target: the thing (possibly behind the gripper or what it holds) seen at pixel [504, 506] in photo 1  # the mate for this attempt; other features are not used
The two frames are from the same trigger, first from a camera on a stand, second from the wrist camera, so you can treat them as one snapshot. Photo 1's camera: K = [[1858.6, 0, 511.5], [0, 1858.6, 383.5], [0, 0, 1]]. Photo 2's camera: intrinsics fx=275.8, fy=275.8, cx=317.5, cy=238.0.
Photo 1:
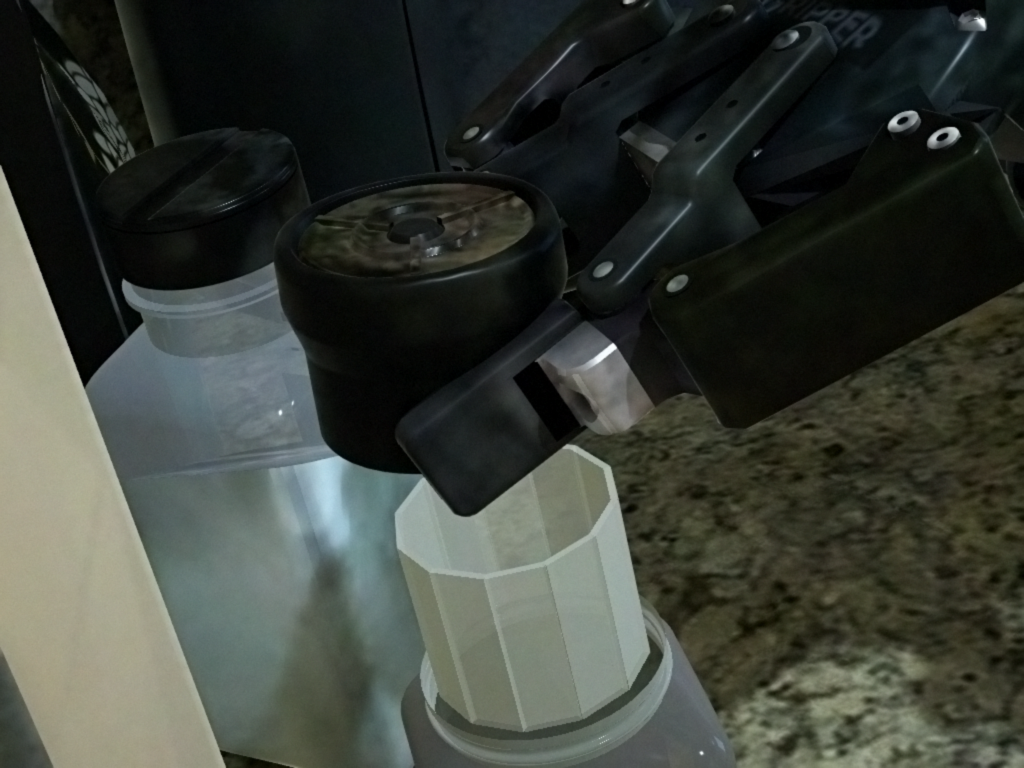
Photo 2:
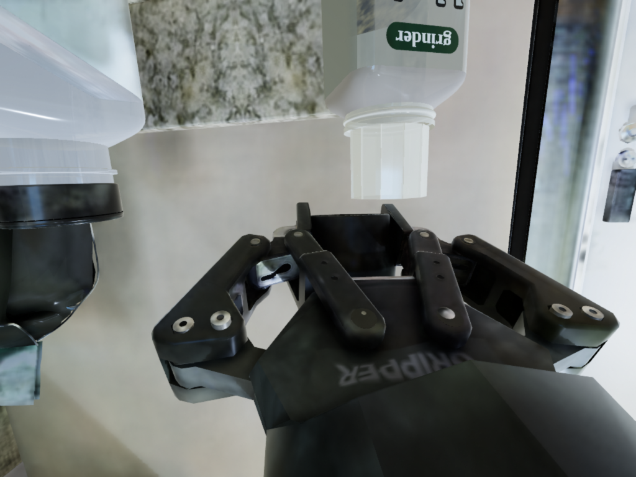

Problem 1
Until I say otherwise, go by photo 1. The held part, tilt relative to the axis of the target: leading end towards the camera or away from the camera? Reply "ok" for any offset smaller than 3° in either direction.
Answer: ok
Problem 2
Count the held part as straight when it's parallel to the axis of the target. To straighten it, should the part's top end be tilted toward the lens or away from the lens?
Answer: Toward the lens, 2.2 degrees.
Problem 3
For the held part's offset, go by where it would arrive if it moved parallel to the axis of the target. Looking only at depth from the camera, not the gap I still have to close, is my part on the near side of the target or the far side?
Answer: It's on the far side.
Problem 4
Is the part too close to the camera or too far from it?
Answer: Too far
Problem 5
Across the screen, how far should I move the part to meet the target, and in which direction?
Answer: 6.4 mm to the right
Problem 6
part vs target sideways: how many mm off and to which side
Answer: 6.4 mm, left
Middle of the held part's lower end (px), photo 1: [444, 411]
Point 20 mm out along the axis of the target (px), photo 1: [481, 413]
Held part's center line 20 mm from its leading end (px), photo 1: [429, 316]
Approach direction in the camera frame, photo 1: [0.20, 0.84, 0.51]
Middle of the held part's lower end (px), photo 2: [347, 214]
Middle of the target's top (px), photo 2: [387, 196]
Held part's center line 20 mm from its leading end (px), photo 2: [347, 249]
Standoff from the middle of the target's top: 9.1 mm
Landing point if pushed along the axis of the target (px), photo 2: [346, 198]
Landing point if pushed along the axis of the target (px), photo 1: [454, 451]
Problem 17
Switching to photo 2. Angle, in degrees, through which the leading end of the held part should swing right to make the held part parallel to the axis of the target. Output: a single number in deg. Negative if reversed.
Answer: +0.6
